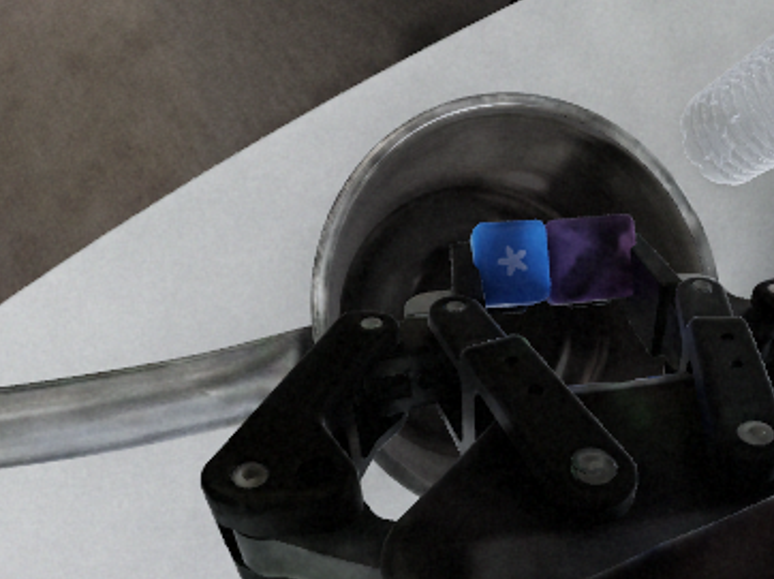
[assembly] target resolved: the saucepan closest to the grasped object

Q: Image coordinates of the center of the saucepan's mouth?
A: (547, 299)
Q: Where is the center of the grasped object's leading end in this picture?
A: (540, 270)
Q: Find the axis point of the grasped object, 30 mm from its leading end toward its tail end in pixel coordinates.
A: (558, 257)
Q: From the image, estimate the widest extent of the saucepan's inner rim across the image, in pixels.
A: 412 px
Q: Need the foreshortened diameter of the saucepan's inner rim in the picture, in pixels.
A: 384 px
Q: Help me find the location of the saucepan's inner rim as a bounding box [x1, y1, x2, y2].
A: [326, 102, 713, 512]
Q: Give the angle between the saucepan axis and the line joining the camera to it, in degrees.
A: 25°
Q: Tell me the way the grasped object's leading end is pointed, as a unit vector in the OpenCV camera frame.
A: [0.00, 0.30, 0.95]
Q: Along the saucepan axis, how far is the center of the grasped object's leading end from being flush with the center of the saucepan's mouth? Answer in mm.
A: 8.4 mm
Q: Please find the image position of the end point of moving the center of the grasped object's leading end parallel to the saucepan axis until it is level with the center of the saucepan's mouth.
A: (530, 275)
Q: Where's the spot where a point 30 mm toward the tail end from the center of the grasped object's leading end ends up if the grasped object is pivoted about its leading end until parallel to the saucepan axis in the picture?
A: (582, 251)
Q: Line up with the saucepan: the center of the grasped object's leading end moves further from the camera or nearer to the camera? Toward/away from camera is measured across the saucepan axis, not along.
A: Further
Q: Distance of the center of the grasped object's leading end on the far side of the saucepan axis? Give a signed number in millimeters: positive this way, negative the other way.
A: -3.0
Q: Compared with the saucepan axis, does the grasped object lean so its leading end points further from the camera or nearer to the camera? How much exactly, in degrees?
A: Further, 14°
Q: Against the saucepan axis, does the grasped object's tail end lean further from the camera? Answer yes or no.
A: No
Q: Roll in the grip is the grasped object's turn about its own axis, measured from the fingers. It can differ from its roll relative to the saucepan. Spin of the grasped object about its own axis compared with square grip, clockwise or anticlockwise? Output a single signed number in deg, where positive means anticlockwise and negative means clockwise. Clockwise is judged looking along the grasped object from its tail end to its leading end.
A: 1
